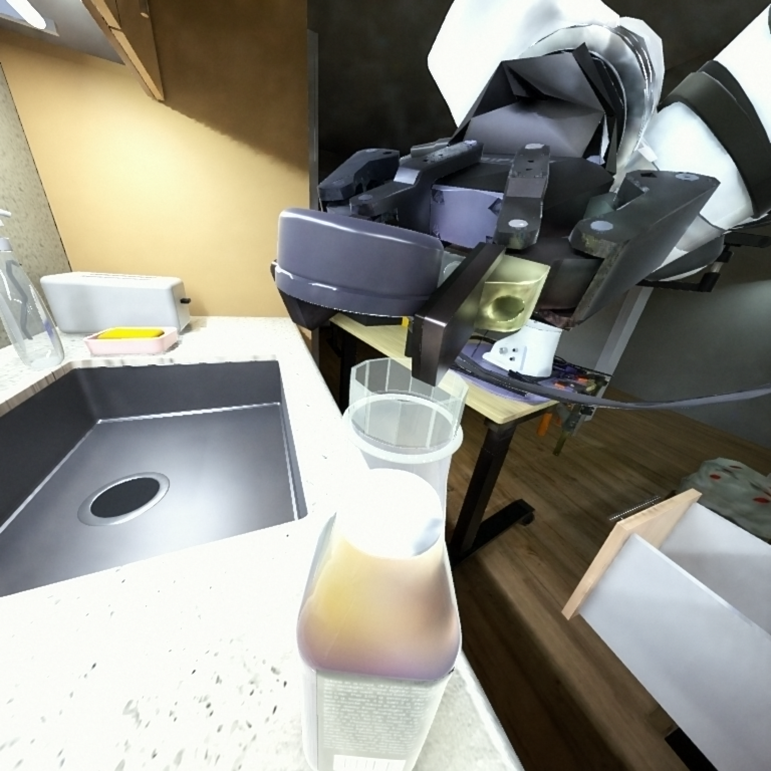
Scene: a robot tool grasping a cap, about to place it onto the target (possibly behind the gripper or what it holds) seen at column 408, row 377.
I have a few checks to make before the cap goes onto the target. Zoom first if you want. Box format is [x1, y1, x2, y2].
[60, 190, 430, 560]
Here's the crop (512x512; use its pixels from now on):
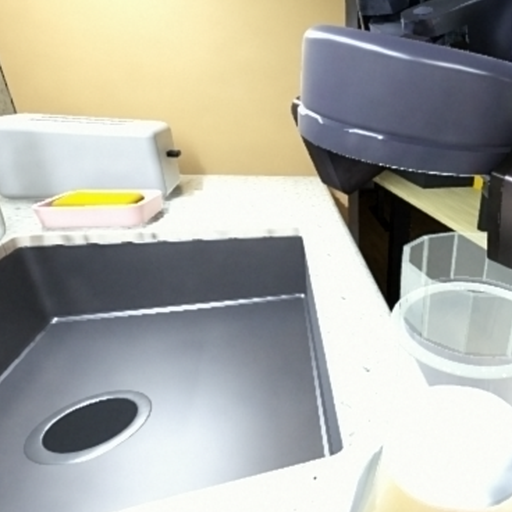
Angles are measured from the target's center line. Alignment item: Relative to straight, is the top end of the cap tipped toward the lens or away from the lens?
The top end is tipped 4° toward the lens.
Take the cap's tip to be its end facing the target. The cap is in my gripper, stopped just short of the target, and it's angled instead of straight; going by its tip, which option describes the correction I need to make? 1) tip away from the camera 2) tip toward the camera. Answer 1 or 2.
2
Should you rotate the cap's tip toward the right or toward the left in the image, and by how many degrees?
Toward the right, 5°
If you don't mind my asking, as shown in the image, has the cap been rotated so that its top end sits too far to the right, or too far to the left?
Its top end sits 5° too far to the right.
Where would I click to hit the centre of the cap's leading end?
(413, 144)
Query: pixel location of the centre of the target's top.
(482, 258)
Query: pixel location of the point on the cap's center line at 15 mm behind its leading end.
(425, 54)
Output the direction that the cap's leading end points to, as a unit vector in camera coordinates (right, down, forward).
[-0.17, 0.87, 0.46]
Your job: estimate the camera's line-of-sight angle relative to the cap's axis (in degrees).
80 degrees
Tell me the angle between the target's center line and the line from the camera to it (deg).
68 degrees
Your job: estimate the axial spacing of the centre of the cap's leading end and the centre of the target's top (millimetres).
22 mm
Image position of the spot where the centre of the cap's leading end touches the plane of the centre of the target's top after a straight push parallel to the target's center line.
(407, 252)
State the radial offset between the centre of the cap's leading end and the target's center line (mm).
16 mm
